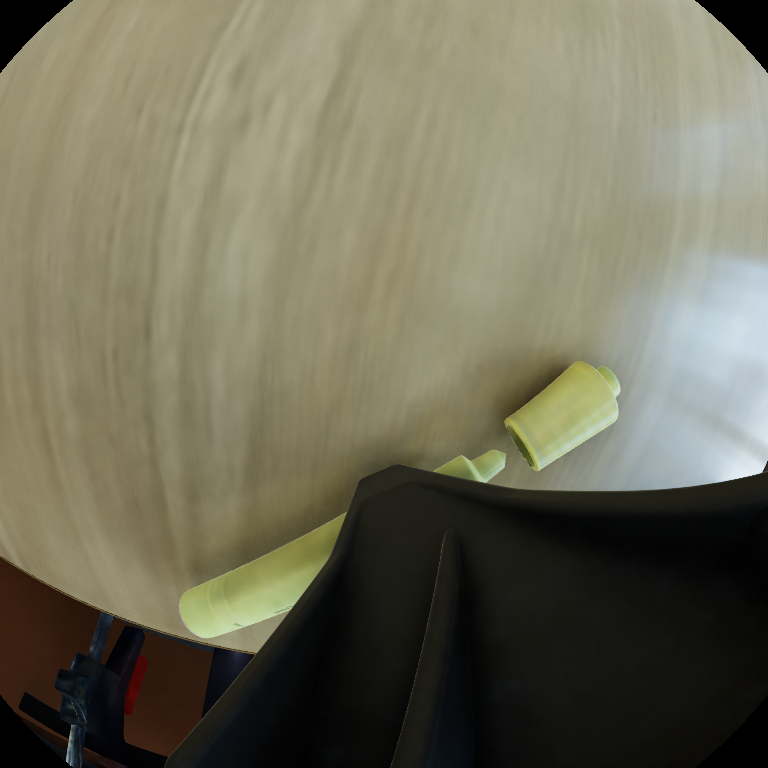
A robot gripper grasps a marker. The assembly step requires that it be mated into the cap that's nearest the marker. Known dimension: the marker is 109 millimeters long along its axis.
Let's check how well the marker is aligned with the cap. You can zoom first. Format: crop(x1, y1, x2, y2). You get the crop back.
crop(470, 410, 570, 510)
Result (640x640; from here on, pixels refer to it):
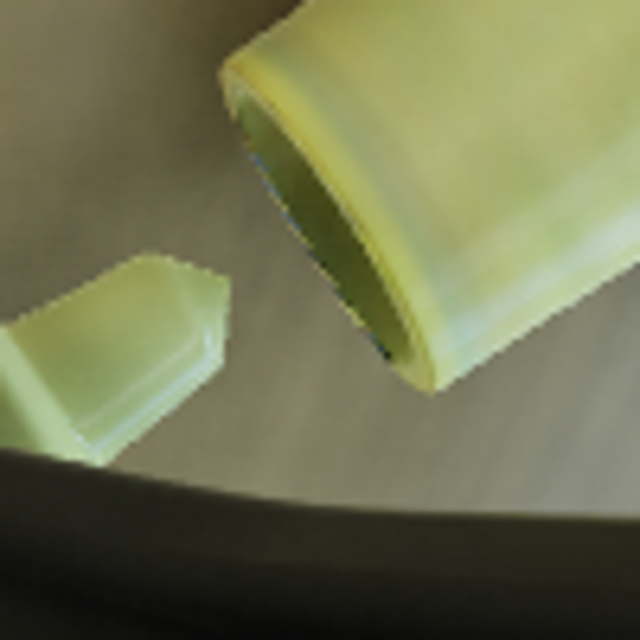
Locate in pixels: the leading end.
(228, 278)
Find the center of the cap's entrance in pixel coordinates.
(325, 230)
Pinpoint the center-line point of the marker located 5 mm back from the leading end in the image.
(117, 354)
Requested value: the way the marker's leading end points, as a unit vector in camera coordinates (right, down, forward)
[0.83, -0.56, -0.08]
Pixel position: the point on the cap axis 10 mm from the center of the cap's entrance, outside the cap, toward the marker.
(111, 371)
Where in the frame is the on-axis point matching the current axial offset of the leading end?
(229, 294)
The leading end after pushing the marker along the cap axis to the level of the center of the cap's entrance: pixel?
(328, 211)
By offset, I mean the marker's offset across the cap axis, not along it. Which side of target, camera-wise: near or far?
Near.
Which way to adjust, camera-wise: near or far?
Far.
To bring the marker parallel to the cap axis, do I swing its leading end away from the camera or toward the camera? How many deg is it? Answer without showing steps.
Toward, 1 degree
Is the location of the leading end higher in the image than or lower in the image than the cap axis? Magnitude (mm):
Higher, 0.5 mm
